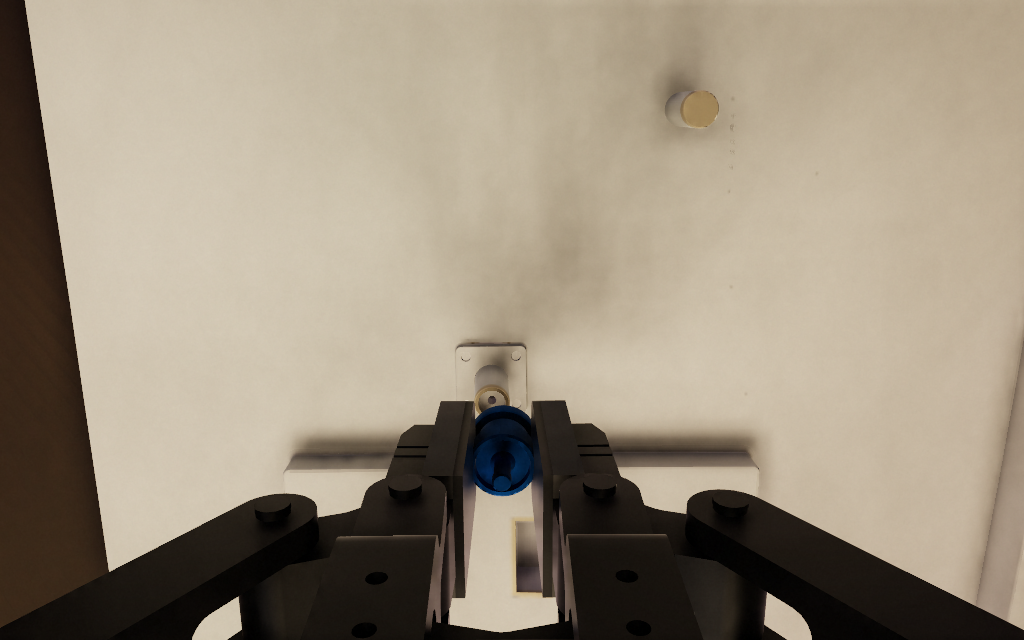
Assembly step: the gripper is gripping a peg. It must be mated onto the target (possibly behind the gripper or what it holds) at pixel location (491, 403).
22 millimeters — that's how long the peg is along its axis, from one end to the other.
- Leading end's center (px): (503, 434)
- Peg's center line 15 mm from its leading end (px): (503, 466)
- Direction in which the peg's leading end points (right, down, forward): [0.00, -0.28, 0.96]
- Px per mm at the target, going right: 4.4

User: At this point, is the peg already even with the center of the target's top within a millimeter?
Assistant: No
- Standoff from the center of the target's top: 9.5 mm
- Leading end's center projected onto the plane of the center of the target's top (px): (503, 417)

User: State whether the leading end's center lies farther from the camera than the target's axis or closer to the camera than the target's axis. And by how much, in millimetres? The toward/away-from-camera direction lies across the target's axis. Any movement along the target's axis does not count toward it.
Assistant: 3.2 mm farther

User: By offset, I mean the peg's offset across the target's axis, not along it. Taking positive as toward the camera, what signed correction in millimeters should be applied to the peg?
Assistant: +3.2 mm

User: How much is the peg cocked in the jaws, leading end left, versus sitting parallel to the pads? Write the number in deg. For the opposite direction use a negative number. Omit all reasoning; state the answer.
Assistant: -1
